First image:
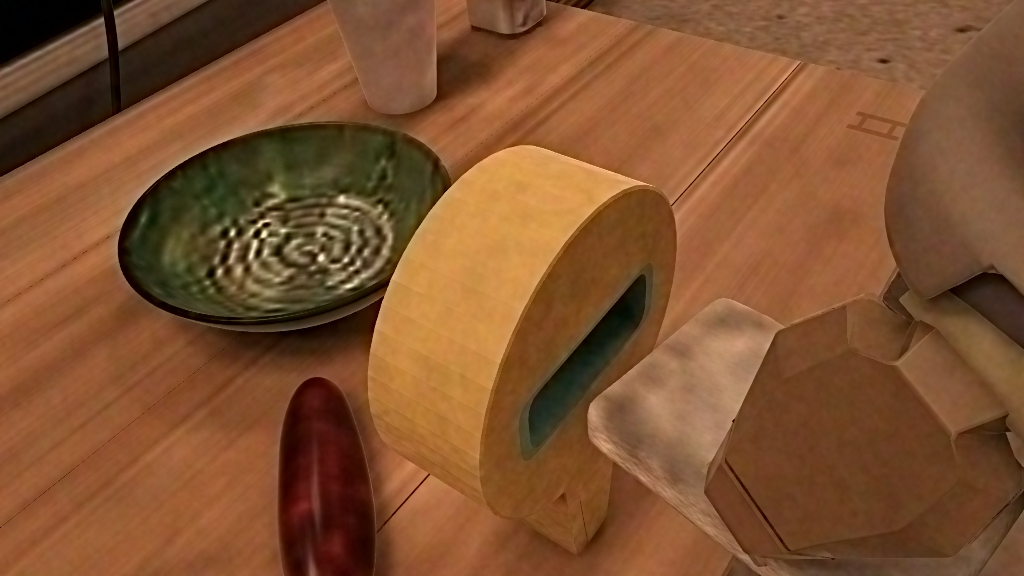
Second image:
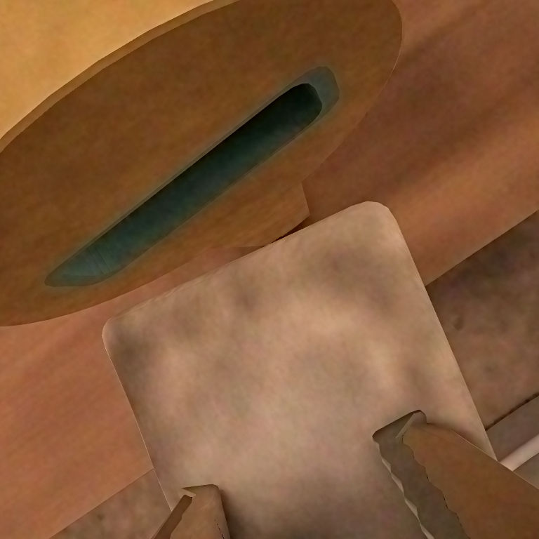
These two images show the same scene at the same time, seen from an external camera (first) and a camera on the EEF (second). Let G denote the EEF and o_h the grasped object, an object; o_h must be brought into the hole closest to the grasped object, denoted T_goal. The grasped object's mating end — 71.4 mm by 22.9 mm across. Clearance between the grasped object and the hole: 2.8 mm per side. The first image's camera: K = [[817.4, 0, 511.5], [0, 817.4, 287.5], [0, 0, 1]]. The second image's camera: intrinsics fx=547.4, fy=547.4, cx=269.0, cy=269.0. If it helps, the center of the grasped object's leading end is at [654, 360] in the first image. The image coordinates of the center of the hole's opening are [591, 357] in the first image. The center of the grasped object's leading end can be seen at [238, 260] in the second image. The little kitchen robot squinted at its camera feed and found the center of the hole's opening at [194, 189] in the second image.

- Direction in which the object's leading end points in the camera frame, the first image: [-0.67, -0.48, 0.56]
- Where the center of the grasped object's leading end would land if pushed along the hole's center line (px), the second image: [184, 177]
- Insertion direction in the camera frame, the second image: [-0.55, -0.82, 0.15]
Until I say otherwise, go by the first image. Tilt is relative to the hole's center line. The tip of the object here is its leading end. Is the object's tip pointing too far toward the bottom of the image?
No
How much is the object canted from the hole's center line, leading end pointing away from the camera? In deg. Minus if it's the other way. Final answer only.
6.2
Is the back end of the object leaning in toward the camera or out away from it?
toward
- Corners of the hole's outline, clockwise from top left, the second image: [49, 274], [308, 73], [326, 112], [110, 275]
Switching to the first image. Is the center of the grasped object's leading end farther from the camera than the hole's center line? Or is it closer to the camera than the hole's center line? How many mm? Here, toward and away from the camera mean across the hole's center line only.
7 mm closer
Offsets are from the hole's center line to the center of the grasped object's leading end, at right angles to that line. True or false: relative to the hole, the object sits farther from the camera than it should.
False
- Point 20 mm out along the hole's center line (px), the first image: [640, 380]
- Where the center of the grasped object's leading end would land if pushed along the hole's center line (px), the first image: [594, 333]
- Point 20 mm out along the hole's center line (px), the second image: [237, 254]
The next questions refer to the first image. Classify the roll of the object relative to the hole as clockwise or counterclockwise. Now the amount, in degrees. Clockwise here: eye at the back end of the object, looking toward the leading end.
1.7 deg counterclockwise
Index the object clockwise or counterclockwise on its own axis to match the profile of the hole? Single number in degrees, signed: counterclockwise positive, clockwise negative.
-1.7
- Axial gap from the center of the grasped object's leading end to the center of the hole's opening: 24 mm
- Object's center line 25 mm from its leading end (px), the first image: [714, 402]
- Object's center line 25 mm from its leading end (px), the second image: [280, 362]
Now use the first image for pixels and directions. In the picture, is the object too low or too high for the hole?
It's too high in the picture.
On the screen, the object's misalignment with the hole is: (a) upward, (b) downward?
(a) upward
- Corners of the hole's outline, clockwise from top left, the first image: [647, 266], [644, 320], [531, 455], [526, 403]
